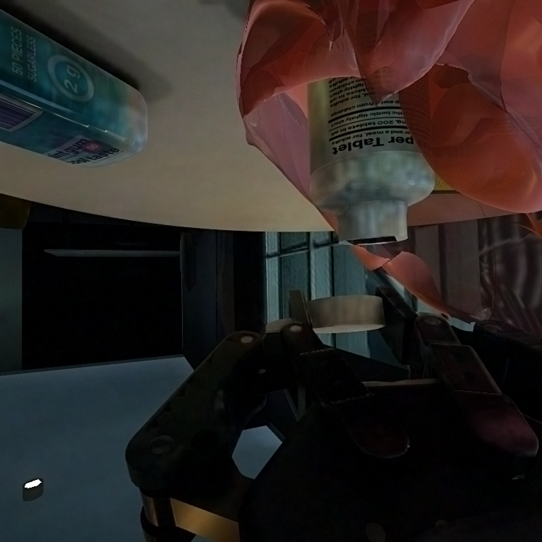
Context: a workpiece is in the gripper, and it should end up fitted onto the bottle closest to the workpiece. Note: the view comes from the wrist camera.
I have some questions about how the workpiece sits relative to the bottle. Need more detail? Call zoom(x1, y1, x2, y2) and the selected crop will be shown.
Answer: zoom(230, 160, 480, 410)
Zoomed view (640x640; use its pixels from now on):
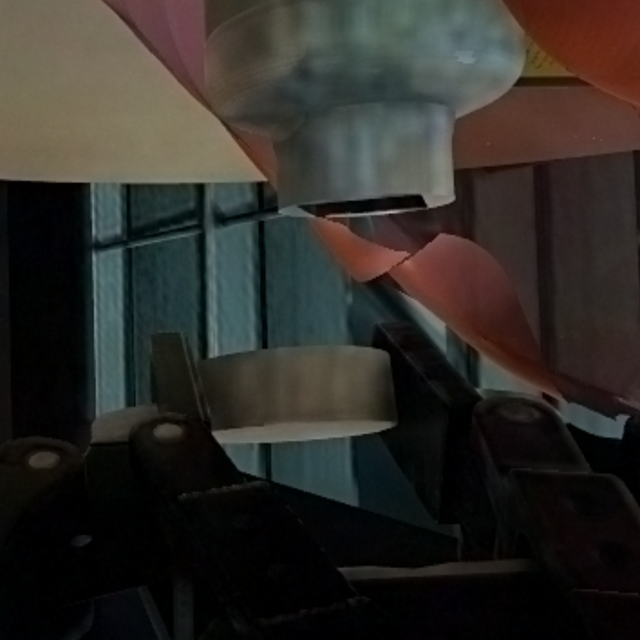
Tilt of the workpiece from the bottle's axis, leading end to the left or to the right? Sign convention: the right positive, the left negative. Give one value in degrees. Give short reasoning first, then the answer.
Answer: Leading end at (282, 365)
10 mm back along its center line: (288, 418)
If it were straight, that would be at (285, 418)
The difference has a component of 3.5 px to the right
At about 5.38 px/mm, that's 3.5 / 5.38 = 0.7 mm
Its back end leans asin(0.7 / 10) = 4° that way, so its leading end points to the left
Final answer: -4
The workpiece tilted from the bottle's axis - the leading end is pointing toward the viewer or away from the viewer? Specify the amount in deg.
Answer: away, 12 degrees
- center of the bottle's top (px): (364, 206)
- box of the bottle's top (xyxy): [279, 194, 454, 217]
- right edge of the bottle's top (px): (455, 200)
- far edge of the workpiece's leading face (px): (289, 380)
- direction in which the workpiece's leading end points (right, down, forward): [-0.05, -0.96, 0.27]
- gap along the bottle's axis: 29.0 mm
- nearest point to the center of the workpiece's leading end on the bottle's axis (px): (371, 365)
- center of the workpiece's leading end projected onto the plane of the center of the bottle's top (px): (276, 215)
